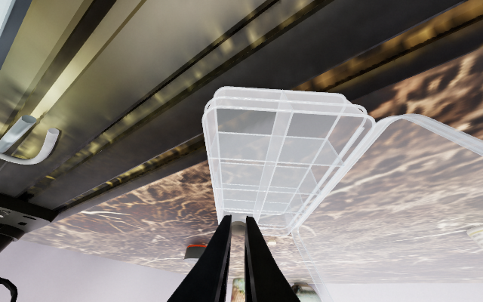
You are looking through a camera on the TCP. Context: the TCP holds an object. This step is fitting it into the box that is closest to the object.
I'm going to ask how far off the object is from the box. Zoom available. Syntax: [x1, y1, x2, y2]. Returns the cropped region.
[190, 160, 290, 260]
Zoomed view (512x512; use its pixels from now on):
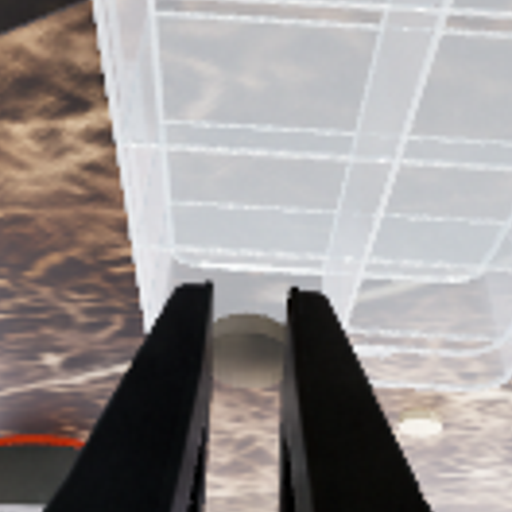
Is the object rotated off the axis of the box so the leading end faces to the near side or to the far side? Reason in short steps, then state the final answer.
If it were straight, the object would be seen about 70° from end-on
It's seen about 58° from end-on
Its tail end leans 70 - 58 = 12° to the near side, so its leading end points to the far side
Answer: Far side
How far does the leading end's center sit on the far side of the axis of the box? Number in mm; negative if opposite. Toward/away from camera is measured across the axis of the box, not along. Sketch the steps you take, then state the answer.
Leading end at (249, 333), box at (253, 207)
Gap along the axis ≈ 8.5 mm
Pushed straight in, it lands at (253, 267)
Its miss has a component of 59.9 px to the far side
Scale that way ≈ 3.6 px/mm
Offset = 59.9 / 3.6 = 16.6 mm
Answer: 16.6
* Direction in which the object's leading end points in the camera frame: [0.05, -0.51, 0.86]
